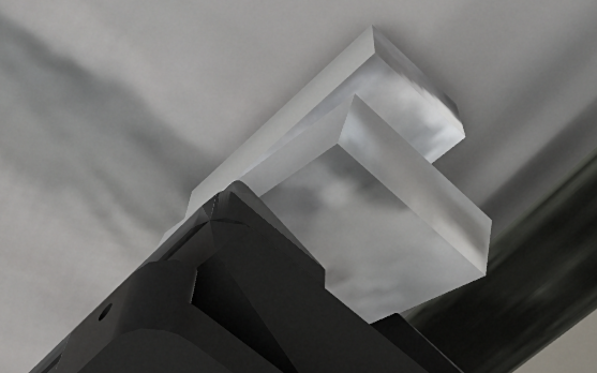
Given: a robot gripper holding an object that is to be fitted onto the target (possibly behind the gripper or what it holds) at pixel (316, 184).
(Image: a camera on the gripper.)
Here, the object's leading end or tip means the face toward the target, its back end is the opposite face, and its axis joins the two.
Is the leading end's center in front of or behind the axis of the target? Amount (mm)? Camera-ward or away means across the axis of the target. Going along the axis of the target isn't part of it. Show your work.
Leading end at (312, 227), target at (316, 184)
Gap along the axis ≈ 22.6 mm
Pushed straight on, it lands at (314, 178)
Its miss has a component of 5.4 px toward the viewer
Scale that way ≈ 2.96 px/mm
Offset = 5.4 / 2.96 = 1.8 mm
So: in front, 1.8 mm
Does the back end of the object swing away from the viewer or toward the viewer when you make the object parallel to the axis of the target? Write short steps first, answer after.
Leading end at (312, 227)
10 mm back along its center line: (302, 255)
If it were straight, that would be at (311, 251)
The difference has a component of 4.9 px away from the viewer
At about 3.16 px/mm, that's 4.9 / 3.16 = 1.6 mm
Its back end leans asin(1.6 / 10) = 9° that way, so its leading end points toward the viewer
So: toward
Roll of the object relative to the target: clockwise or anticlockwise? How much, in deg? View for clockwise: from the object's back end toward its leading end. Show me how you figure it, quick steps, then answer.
Across its leading end, its midline runs from (247, 172) to (373, 278)
Matched to the target, that would run from (247, 172) to (372, 278)
So it's rolled about 1° anticlockwise
So: anticlockwise, 1°
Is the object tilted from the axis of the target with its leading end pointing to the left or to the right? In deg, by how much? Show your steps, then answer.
Leading end at (312, 227)
10 mm back along its center line: (302, 255)
If it were straight, that would be at (311, 251)
The difference has a component of 8.8 px to the left
At about 4.07 px/mm, that's 8.8 / 4.07 = 2.2 mm
Its back end leans asin(2.2 / 10) = 13° that way, so its leading end points to the right
So: right, 13°
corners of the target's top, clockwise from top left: (180, 226), (375, 50), (467, 137), (269, 290)
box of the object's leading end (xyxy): [164, 93, 491, 323]
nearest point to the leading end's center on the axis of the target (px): (314, 233)
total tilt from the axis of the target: 15°
